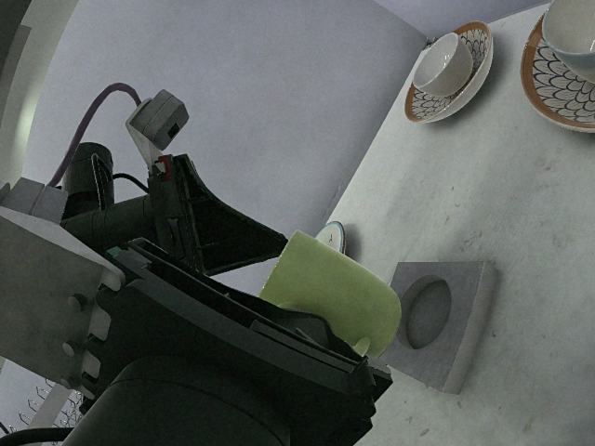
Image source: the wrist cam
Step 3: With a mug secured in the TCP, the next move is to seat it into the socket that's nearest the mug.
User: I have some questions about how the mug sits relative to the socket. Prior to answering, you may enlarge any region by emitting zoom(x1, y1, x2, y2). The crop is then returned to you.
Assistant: zoom(210, 166, 490, 446)
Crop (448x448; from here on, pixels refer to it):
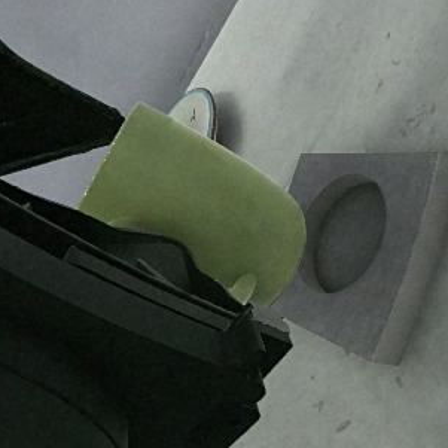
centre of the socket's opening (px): (337, 232)
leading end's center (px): (275, 265)
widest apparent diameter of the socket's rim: 127 px
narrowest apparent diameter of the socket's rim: 81 px
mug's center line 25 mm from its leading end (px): (234, 245)
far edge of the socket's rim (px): (302, 221)
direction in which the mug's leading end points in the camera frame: [0.88, 0.48, -0.05]
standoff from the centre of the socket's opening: 42.1 mm
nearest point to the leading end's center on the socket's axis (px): (284, 210)
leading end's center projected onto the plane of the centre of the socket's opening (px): (330, 283)
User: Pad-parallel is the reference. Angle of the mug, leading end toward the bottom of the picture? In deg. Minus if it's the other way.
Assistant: -2
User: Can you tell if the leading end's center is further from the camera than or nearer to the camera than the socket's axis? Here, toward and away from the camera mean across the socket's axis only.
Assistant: nearer
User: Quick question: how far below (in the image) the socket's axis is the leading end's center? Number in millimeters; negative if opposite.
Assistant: 28.7
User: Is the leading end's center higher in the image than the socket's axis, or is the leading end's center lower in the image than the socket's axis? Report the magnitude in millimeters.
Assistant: 28.7 mm lower
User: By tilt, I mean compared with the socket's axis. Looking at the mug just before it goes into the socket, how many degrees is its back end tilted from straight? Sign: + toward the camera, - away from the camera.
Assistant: -15°
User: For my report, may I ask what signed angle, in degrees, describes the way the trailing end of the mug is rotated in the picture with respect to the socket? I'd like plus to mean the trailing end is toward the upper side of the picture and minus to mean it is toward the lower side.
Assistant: +5°
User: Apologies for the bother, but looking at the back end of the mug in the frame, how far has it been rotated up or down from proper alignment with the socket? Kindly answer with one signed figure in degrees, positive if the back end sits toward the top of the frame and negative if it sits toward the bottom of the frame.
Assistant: +5°
